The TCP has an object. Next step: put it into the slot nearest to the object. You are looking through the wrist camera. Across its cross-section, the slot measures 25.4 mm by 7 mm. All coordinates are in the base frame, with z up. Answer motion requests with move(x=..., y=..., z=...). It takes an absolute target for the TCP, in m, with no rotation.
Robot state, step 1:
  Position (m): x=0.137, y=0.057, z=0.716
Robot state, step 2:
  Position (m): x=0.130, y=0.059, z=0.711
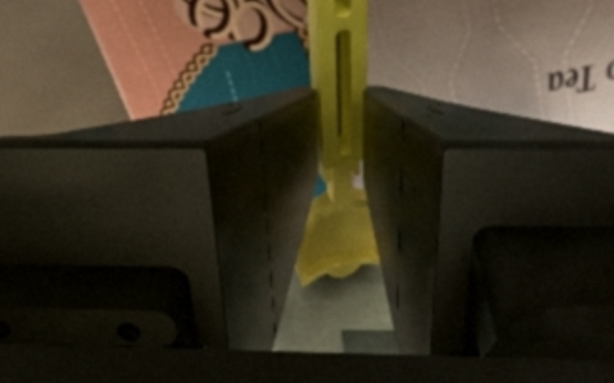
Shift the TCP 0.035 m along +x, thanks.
move(x=0.165, y=0.059, z=0.711)
